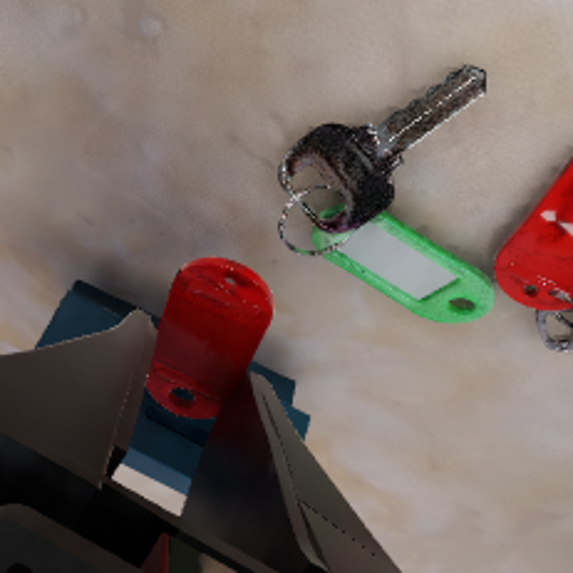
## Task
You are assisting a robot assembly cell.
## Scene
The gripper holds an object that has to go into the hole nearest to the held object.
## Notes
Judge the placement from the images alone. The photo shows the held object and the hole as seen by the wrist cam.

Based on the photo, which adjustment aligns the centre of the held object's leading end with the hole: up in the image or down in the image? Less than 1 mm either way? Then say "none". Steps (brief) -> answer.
Leading end at (176, 410), hole at (187, 430)
Gap along the axis ≈ 9.4 mm
Pushed straight in, it lands at (166, 419)
Its miss has a component of 9.6 px up in the image
Scale that way ≈ 4.08 px/mm
Offset = 9.6 / 4.08 = 2.4 mm
So: down
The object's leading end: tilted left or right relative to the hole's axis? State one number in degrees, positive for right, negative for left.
1
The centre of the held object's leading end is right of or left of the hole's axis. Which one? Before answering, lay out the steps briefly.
Leading end at (176, 410), hole at (187, 430)
Gap along the axis ≈ 9.4 mm
Pushed straight in, it lands at (166, 419)
Its miss has a component of 21.8 px left
Scale that way ≈ 3.84 px/mm
Offset = 21.8 / 3.84 = 5.7 mm
So: left
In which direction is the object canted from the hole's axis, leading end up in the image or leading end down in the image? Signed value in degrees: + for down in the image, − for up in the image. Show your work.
Leading end at (176, 410)
30 mm back along its center line: (210, 328)
If it were straight, that would be at (215, 374)
The difference has a component of 49.0 px up in the image
At about 4.6 px/mm, that's 49.0 / 4.6 = 10.7 mm
Its back end leans asin(10.7 / 30) = 21° that way, so its leading end points down in the image
So: 21
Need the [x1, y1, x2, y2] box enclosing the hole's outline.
[143, 401, 231, 459]
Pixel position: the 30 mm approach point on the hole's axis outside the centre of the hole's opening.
(227, 399)
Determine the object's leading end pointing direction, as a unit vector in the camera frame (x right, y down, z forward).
[-0.27, 0.77, 0.58]
